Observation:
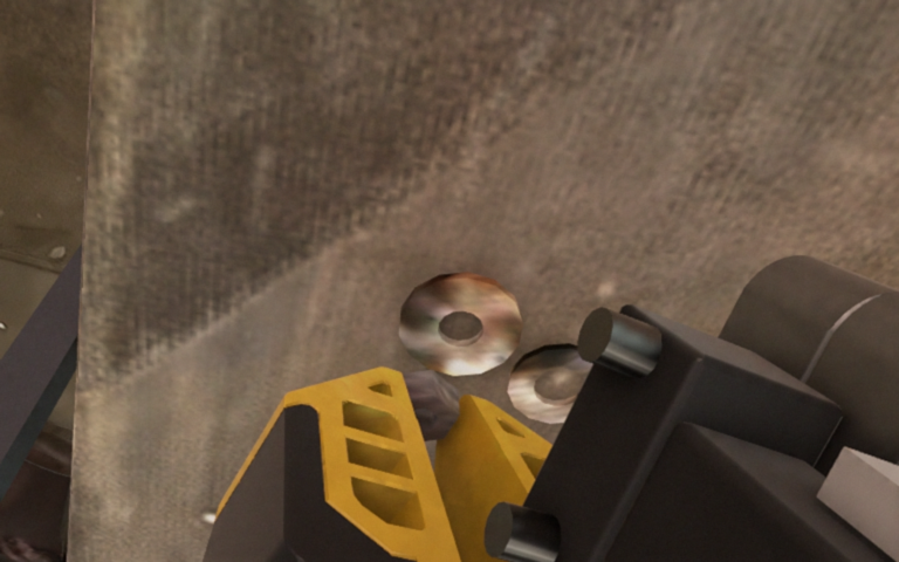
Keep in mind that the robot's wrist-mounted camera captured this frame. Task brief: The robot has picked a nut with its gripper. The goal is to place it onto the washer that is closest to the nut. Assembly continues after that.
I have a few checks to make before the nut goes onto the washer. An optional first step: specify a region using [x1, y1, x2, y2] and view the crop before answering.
[210, 172, 600, 562]
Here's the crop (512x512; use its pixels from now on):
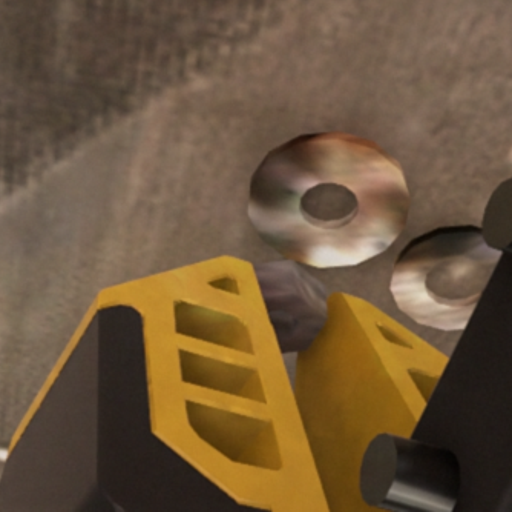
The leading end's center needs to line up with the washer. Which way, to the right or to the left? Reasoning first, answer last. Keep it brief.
Leading end at [272, 292], washer at [328, 206]
Gap along the axis ≈ 21.0 mm
Pushed straight on, it lands at [276, 210]
Its miss has a component of 52.8 px to the left
Scale that way ≈ 5.5 px/mm
Offset = 52.8 / 5.5 = 9.6 mm
=> Right
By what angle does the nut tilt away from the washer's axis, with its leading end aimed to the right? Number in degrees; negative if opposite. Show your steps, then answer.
Leading end at [272, 292]
10 mm back along its center line: [274, 342]
If it were straight, that would be at [270, 337]
The difference has a component of 3.2 px to the right
At about 6.35 px/mm, that's 3.2 / 6.35 = 0.5 mm
Its back end leans asin(0.5 / 10) = 3° that way, so its leading end points to the left
=> -3
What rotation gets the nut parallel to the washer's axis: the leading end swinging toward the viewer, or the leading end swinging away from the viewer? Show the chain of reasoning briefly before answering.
Leading end at [272, 292]
10 mm back along its center line: [274, 342]
If it were straight, that would be at [270, 337]
The difference has a component of 4.9 px away from the viewer
At about 4.4 px/mm, that's 4.9 / 4.4 = 1.1 mm
Its back end leans asin(1.1 / 10) = 6° that way, so its leading end points toward the viewer
=> Away
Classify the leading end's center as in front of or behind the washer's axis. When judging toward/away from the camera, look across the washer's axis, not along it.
Behind
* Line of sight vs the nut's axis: 51 deg
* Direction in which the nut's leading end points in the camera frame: [-0.05, -0.68, 0.74]
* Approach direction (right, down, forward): [0.00, -0.59, 0.81]
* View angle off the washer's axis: 40 deg
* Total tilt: 7 deg
